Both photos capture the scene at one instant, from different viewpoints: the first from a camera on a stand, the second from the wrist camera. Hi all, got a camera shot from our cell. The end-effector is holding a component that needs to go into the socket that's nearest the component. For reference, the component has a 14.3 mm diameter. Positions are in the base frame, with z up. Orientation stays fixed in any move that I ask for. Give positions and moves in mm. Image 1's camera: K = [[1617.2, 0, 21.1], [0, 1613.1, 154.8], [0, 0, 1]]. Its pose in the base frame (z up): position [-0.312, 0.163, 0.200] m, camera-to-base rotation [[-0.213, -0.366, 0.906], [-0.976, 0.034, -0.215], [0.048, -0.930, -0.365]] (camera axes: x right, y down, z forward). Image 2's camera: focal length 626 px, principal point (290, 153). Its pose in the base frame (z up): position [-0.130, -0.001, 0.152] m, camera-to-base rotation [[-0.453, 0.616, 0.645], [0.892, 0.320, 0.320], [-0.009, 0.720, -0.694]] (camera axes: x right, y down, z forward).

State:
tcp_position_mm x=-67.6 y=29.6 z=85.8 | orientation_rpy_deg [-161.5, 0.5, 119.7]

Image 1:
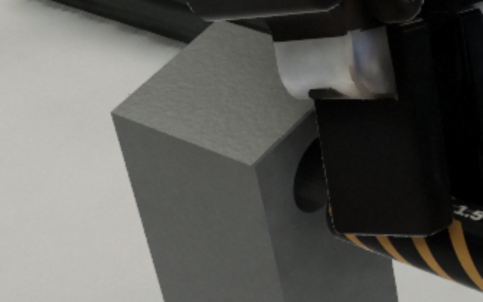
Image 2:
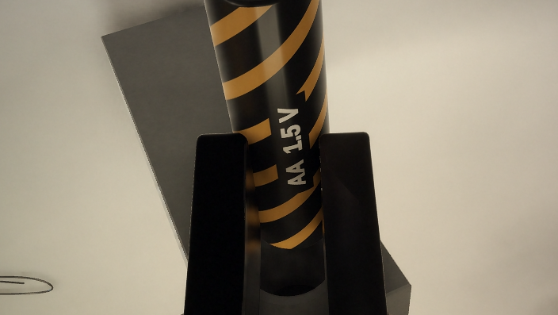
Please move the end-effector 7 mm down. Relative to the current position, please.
x=0.0 y=0.0 z=-7.0
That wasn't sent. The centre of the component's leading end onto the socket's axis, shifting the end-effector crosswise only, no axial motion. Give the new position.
x=-66.9 y=28.4 z=88.7
